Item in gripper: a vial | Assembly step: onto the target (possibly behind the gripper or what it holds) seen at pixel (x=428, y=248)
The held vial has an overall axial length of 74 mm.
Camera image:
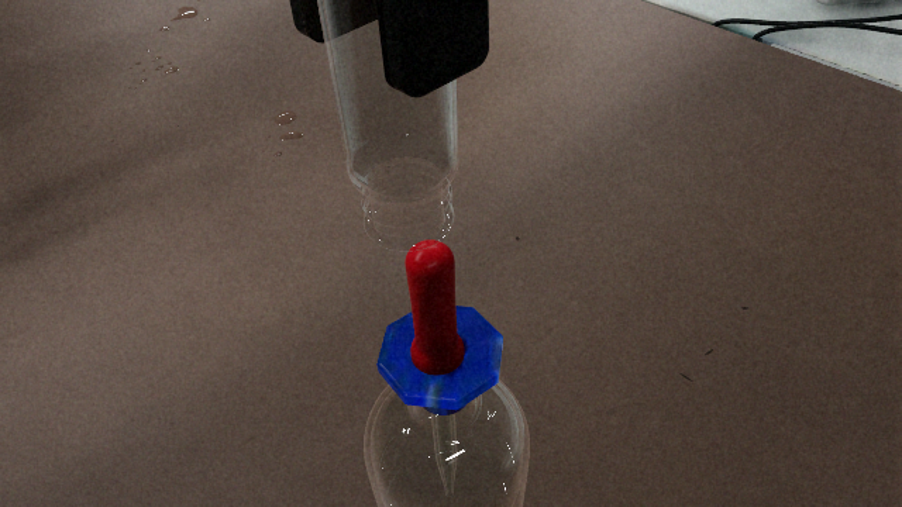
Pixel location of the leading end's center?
(409, 222)
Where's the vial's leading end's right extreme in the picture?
(454, 218)
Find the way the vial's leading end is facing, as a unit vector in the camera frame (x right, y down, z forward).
[0.04, 0.72, 0.70]
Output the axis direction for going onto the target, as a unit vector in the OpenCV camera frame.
[0.04, 0.71, 0.70]
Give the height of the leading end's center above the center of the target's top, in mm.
1.3 mm
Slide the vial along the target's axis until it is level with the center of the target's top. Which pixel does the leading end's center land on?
(409, 225)
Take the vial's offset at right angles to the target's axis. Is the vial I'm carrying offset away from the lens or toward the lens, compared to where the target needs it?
It's offset away from the lens.
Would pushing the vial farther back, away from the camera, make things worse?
Yes
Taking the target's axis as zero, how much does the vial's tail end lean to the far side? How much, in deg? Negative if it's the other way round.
0
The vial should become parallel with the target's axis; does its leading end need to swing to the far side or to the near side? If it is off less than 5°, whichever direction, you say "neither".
neither
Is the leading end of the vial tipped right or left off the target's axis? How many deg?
0°
